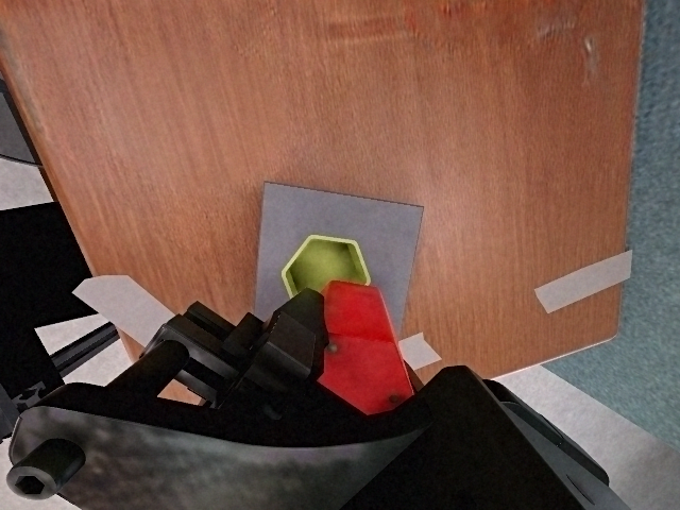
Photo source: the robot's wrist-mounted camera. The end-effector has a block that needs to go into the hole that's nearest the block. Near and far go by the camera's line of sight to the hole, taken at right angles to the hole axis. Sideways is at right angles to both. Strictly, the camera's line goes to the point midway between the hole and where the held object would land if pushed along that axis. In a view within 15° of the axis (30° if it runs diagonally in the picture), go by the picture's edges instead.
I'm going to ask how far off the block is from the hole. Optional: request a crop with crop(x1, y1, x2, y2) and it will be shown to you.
crop(230, 180, 460, 410)
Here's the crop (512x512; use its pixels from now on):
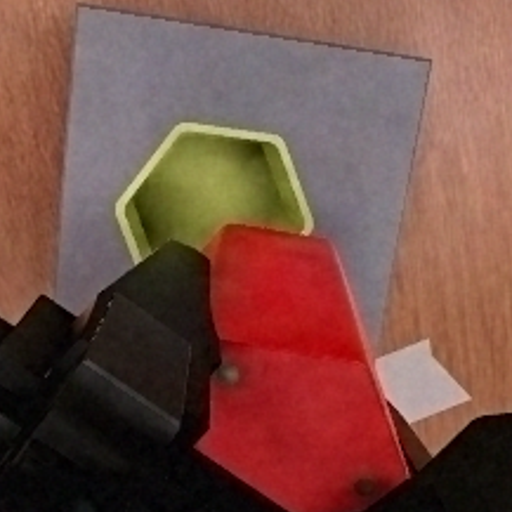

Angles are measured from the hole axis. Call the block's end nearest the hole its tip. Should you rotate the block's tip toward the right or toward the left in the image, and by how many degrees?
Toward the left, 14°

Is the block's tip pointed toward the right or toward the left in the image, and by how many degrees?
Toward the right, 14°

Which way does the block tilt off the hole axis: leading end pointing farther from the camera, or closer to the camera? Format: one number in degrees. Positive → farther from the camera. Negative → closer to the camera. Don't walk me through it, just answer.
-1

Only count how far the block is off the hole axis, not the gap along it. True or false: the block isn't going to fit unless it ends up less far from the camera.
True
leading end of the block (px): (260, 310)
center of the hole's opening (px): (215, 218)
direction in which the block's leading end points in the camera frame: [0.04, -0.28, 0.96]
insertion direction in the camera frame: [-0.18, -0.18, 0.97]
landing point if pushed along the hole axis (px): (246, 280)
